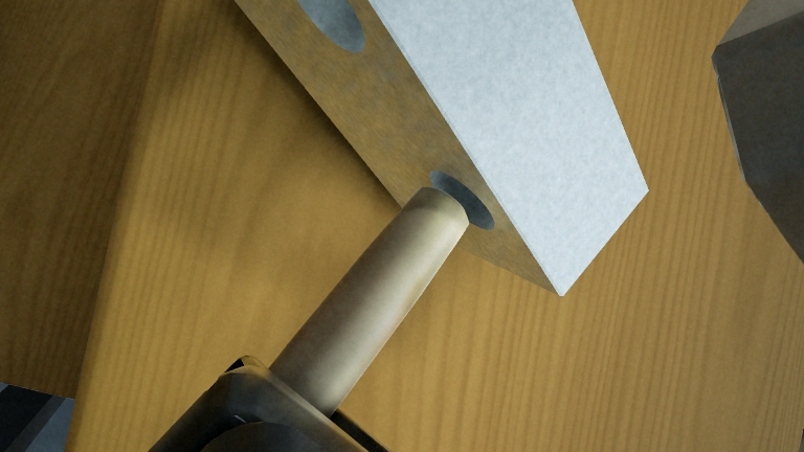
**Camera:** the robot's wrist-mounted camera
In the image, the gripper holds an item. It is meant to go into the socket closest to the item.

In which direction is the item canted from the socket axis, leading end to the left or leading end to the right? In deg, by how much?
4 degrees left
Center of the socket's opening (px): (461, 201)
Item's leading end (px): (449, 200)
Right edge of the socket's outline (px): (492, 229)
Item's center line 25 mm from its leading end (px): (380, 288)
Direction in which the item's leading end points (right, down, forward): [0.61, -0.76, 0.21]
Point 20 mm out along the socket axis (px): (401, 266)
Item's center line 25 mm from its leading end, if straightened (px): (373, 283)
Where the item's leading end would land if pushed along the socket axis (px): (454, 194)
